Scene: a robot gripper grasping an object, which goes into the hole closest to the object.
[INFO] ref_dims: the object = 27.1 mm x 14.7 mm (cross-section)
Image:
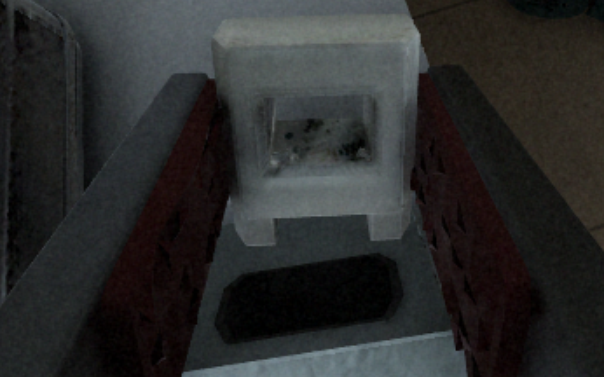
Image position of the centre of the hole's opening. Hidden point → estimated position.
[309, 294]
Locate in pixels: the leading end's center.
[323, 225]
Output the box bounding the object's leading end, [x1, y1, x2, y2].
[235, 201, 411, 254]
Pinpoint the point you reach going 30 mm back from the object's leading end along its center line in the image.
[316, 48]
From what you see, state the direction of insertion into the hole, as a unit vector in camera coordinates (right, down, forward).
[0.14, 0.96, 0.26]
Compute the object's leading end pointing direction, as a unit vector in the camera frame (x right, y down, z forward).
[0.02, 0.92, 0.39]
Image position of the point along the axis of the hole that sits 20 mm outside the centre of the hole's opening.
[290, 188]
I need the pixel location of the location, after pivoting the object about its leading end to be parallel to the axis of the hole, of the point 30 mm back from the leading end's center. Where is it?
[292, 42]
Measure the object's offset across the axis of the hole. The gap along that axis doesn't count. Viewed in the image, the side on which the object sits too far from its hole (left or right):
Right
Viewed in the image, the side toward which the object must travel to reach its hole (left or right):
Left
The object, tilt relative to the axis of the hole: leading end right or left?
left
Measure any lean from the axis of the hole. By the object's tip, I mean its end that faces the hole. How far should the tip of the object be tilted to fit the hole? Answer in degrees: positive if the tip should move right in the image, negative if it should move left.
+5.6°
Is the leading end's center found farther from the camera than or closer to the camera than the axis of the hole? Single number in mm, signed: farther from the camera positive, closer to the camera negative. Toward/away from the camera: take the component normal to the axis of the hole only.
-2
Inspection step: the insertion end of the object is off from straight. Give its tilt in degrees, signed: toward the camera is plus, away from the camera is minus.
-8.8°
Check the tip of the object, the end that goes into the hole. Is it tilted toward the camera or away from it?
Away from it
